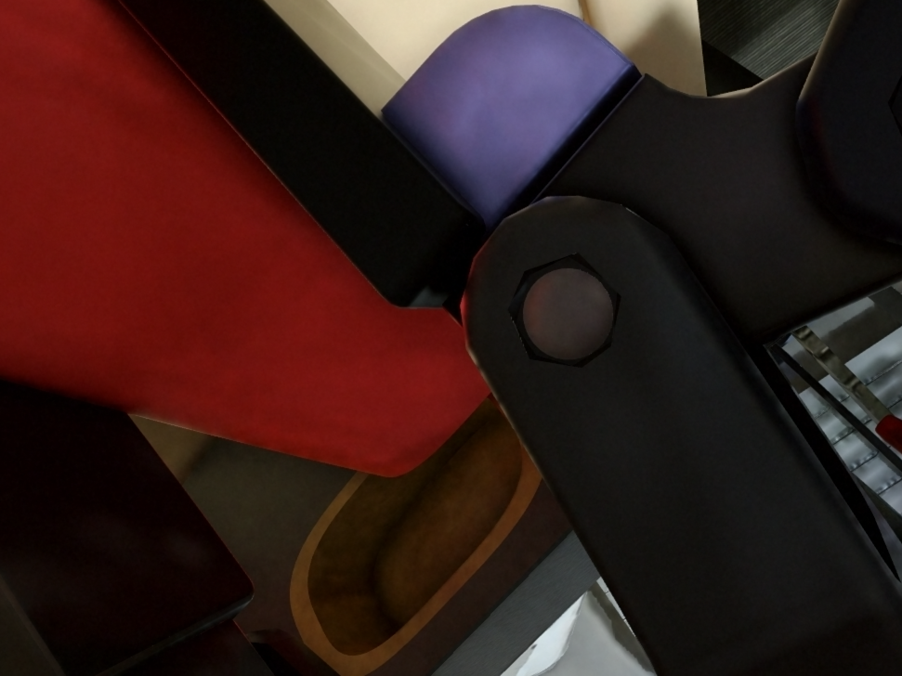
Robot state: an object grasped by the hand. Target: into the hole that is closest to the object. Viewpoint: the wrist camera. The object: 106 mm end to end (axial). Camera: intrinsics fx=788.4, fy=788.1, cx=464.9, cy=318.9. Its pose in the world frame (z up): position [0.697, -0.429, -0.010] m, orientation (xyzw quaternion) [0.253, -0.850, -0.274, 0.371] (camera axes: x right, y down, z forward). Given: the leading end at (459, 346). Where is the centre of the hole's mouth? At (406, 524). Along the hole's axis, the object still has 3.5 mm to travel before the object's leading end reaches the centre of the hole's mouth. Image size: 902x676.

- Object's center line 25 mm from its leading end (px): (316, 286)
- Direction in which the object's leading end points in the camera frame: [0.65, 0.30, 0.70]
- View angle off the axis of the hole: 41°
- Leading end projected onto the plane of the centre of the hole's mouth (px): (474, 351)
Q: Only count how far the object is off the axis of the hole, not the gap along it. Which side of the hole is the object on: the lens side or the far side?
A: the lens side
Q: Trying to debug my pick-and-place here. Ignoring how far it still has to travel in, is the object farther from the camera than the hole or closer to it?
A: Closer
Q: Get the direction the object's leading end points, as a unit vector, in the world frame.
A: [-0.99, 0.00, 0.12]
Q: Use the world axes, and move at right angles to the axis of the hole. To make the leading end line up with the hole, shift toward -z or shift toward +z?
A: +z
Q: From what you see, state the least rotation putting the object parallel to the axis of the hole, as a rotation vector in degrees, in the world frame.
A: [0, -7, 0]
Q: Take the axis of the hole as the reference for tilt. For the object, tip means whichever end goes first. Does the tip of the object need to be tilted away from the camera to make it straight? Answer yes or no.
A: yes
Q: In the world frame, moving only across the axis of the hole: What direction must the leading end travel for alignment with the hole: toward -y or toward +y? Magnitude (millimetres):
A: 23.6 mm +y
